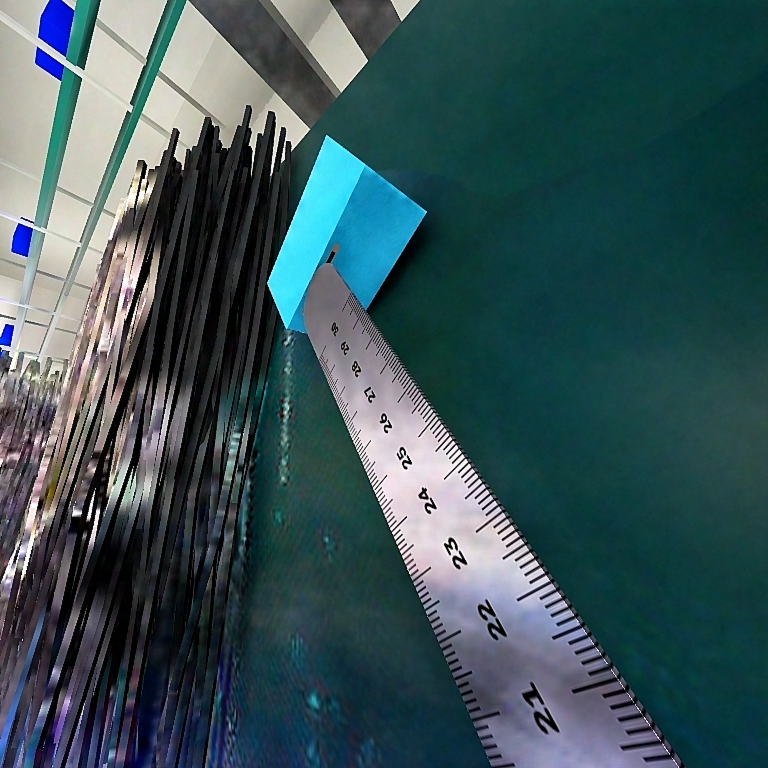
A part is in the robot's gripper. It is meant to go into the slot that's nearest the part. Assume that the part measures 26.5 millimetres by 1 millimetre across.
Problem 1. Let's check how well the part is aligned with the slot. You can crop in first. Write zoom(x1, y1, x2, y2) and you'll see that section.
zoom(180, 190, 470, 480)
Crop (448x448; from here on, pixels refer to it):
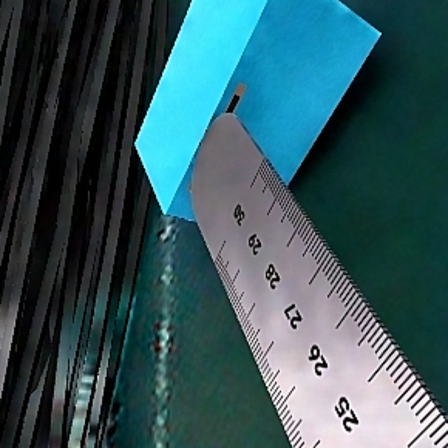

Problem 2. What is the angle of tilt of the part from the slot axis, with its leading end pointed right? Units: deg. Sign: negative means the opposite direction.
1

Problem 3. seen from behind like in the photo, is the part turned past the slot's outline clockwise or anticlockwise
anticlockwise

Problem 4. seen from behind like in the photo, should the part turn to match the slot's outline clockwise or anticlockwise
clockwise

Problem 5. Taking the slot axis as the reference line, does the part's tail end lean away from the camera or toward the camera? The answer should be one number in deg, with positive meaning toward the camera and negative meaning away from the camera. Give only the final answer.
5

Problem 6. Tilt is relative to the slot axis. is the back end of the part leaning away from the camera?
no

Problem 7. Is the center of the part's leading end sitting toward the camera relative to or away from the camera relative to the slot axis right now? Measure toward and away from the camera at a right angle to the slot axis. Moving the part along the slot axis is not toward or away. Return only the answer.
Toward

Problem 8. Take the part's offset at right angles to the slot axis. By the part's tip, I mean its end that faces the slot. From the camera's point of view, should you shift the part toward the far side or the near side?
The far side
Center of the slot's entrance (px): (215, 140)
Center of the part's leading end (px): (201, 144)
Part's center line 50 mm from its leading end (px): (269, 269)
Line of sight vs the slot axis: 34°
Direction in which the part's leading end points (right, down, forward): [-0.40, -0.67, 0.62]
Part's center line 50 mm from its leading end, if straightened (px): (279, 281)
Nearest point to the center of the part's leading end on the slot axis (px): (224, 157)
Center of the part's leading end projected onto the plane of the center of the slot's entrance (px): (192, 128)
